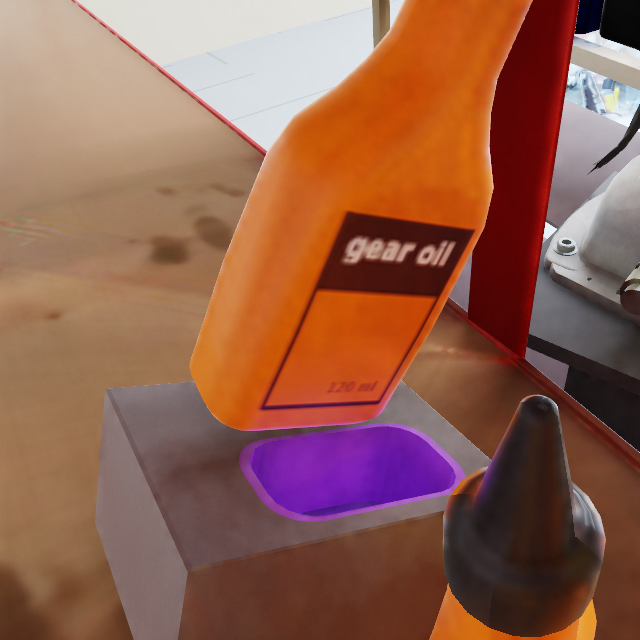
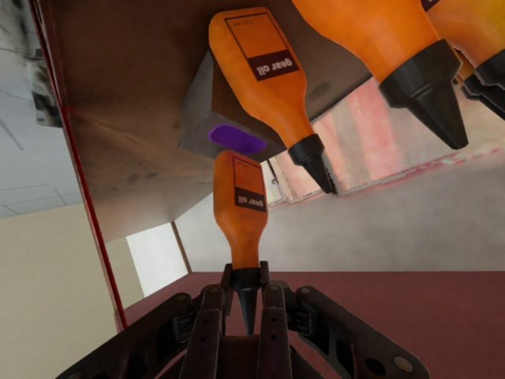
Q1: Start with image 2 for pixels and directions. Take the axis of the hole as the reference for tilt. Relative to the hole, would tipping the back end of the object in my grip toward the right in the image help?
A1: No
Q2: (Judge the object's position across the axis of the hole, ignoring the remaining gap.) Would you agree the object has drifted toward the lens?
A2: No
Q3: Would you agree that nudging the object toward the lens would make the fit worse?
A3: No
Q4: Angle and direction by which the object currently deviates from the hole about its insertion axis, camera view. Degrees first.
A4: 2° counterclockwise
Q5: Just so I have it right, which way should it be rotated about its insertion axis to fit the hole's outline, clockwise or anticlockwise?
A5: Clockwise
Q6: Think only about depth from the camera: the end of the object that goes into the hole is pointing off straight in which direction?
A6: Away from the camera
